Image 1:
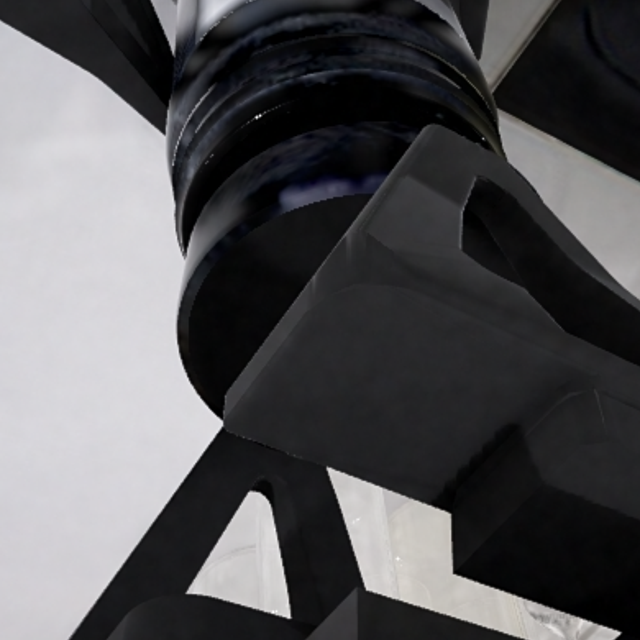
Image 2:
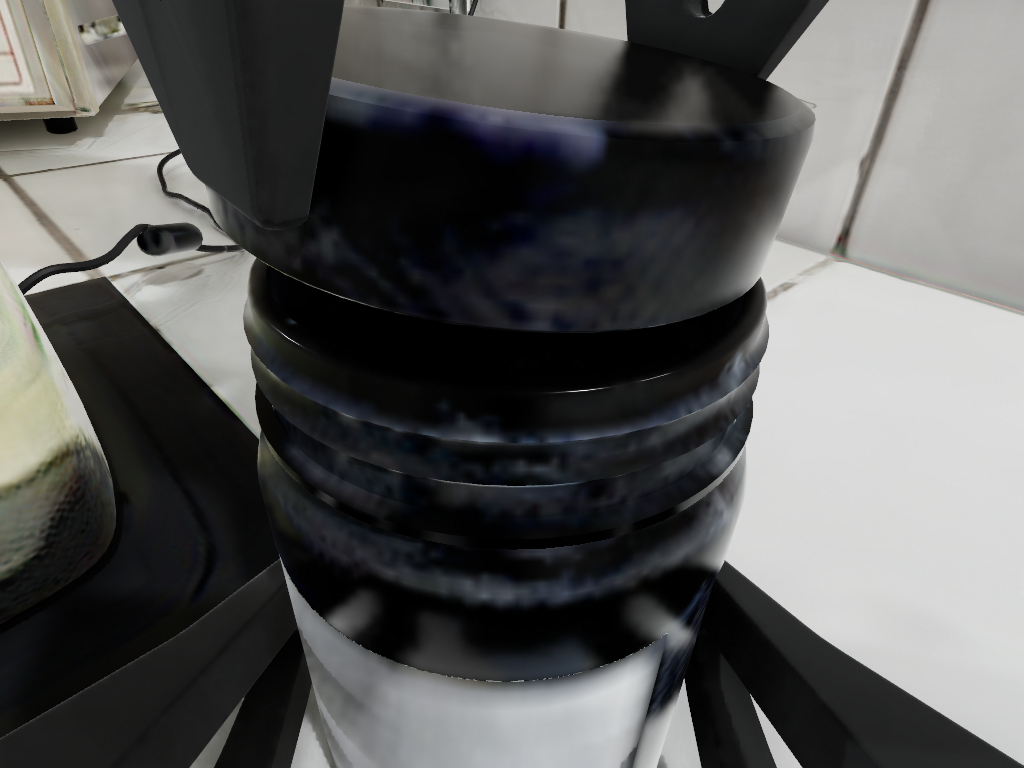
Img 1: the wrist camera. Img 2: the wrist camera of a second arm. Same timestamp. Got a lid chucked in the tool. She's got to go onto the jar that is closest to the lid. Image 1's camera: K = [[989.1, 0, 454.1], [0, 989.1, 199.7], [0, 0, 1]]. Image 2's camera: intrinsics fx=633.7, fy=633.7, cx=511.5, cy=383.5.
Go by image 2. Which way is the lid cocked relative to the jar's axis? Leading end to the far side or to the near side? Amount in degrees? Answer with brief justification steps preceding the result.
If it were straight, the lid would be seen about 72° from end-on
It's seen about 71° from end-on
Its tail end leans 72 - 71 = 1° to the near side, so its leading end points to the far side
Answer: far side, 1°
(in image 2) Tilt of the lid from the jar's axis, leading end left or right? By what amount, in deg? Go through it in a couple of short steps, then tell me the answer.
Leading end at (496, 200)
10 mm back along its center line: (505, 115)
If it were straight, that would be at (497, 114)
The difference has a component of 8.4 px right
At about 8.68 px/mm, that's 8.4 / 8.68 = 1.0 mm
Its tail end leans asin(1.0 / 10) = 6° that way, so its leading end points left
Answer: left, 6°
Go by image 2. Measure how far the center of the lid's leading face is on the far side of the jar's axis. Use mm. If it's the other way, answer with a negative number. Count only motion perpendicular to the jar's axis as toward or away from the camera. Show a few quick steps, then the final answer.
Image 2: leading end at (496, 200), jar at (507, 253)
Image 1: leading end at (376, 276), jar at (352, 232)
Let g be the gap along the axis, d the offset away from image 2's camera, and s the offset to the right in image 2
s ≈ -1.5 mm
In image 2 it looks 6.4 mm out along the axis: 0.93 g + 0.37 d = 6.4
In image 1 it looks 8.5 mm out along the axis: 0.61 g + 0.78 d + 0.11 s = 8.5
Solving: g = 3.6 mm, d = 8.3 mm
Answer: +8.3
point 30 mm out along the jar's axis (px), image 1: (374, 352)
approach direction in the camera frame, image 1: [-0.19, -0.58, 0.79]
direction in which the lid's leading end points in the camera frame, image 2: [-0.12, 0.81, 0.57]
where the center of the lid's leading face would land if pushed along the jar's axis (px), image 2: (496, 227)
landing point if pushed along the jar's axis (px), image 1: (373, 264)
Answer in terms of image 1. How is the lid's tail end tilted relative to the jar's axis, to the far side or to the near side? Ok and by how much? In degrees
near side, 1°
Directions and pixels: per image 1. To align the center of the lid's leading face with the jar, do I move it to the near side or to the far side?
near side
